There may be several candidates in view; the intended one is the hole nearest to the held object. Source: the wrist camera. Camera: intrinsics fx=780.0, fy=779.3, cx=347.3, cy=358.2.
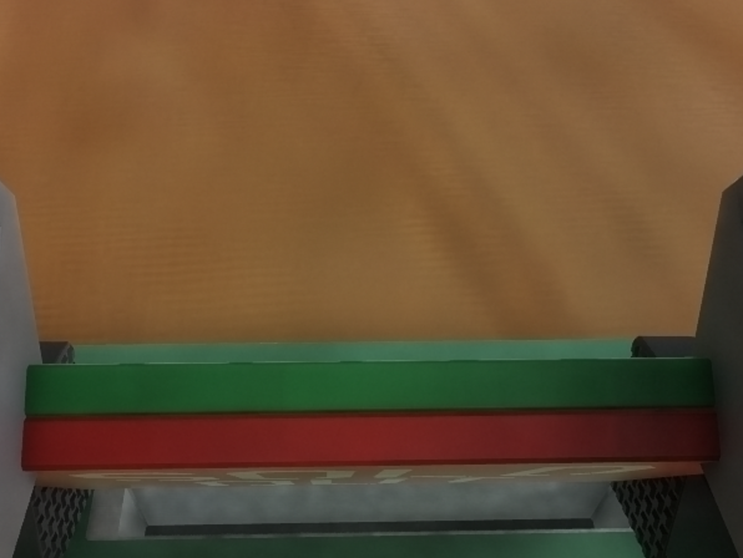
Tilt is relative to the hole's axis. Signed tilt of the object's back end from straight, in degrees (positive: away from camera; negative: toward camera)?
-25°

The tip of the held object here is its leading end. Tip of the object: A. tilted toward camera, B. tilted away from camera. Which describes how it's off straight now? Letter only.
B

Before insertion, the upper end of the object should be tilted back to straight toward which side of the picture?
Left

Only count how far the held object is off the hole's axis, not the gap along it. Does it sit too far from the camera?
Yes.

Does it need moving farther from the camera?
No.

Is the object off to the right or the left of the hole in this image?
The left

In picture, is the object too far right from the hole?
No

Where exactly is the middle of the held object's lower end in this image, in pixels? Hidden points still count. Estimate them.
[351, 457]

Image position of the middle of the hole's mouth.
[375, 505]

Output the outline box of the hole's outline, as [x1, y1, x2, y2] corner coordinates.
[117, 475, 631, 536]

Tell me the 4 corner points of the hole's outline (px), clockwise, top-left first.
[126, 483], [618, 475], [631, 528], [117, 536]

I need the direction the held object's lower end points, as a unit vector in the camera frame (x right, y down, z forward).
[-0.02, 0.19, 0.98]

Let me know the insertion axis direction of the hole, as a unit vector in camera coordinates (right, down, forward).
[-0.01, 0.59, 0.81]

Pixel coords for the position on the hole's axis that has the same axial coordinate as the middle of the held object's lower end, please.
[378, 471]

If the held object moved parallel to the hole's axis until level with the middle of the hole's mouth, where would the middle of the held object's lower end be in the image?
[350, 492]
